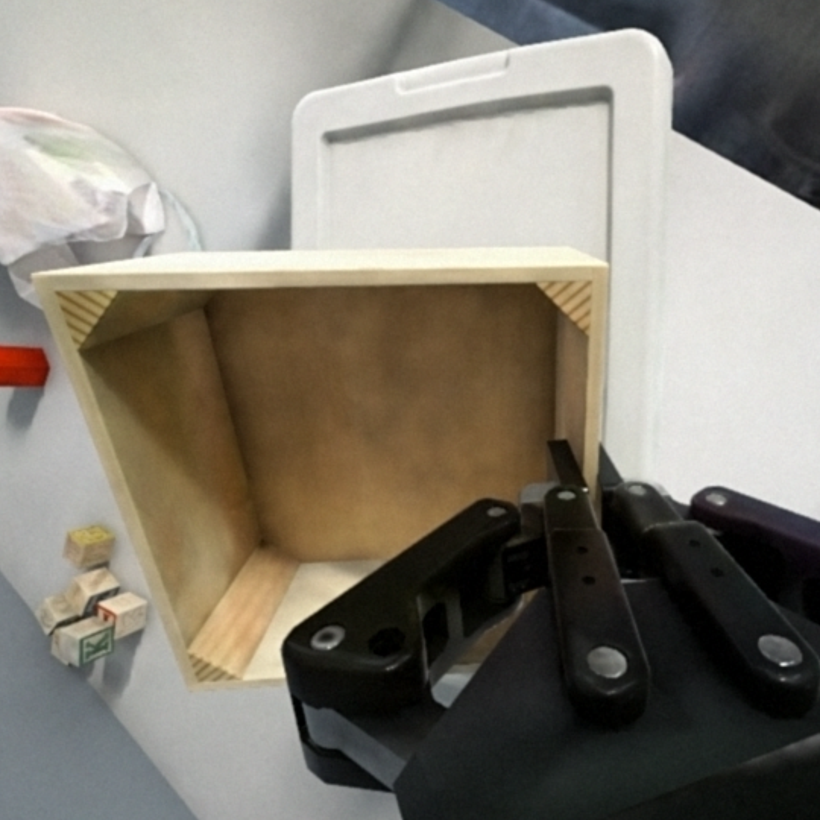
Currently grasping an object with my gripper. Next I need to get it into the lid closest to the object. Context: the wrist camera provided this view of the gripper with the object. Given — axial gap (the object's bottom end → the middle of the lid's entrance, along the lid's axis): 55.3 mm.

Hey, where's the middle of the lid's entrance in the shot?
(446, 410)
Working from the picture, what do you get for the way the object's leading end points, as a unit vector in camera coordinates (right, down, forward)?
[-0.07, -0.39, 0.92]
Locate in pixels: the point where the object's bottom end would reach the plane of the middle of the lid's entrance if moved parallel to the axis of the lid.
(462, 417)
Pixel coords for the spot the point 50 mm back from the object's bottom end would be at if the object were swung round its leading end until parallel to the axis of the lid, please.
(305, 438)
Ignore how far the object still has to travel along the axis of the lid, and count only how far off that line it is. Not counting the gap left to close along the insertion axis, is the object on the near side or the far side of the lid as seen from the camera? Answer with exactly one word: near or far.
near
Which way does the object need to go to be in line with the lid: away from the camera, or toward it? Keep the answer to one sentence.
It needs to go away from the camera.
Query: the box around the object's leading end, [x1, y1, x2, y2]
[180, 246, 569, 569]
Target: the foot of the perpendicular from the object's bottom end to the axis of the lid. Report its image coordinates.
(379, 416)
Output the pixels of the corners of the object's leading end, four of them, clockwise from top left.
(180, 252), (569, 246), (561, 553), (263, 569)
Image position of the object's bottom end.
(399, 425)
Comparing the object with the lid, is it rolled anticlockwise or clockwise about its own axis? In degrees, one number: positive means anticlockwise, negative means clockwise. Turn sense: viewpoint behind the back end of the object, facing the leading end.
0
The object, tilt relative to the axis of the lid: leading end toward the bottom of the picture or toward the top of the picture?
up
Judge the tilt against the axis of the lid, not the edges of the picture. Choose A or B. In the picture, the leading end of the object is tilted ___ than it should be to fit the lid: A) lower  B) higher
B
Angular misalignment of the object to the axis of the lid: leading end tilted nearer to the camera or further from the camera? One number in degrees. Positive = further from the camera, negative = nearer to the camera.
22
